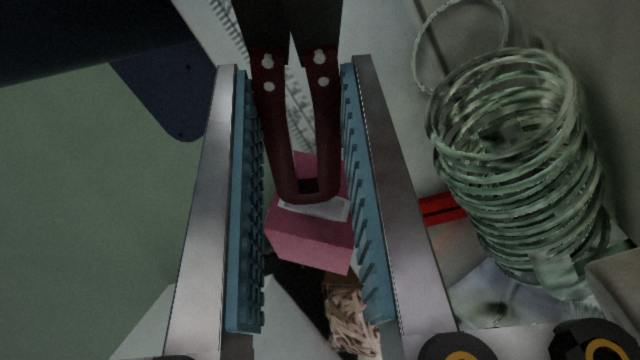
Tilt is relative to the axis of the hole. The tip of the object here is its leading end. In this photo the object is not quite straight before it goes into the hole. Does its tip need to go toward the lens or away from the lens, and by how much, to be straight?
Away from the lens, 8°
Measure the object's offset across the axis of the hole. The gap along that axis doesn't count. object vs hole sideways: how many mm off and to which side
1.5 mm, left
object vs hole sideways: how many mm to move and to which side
1.5 mm, right
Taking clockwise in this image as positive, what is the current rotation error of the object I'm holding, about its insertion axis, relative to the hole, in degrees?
-20°
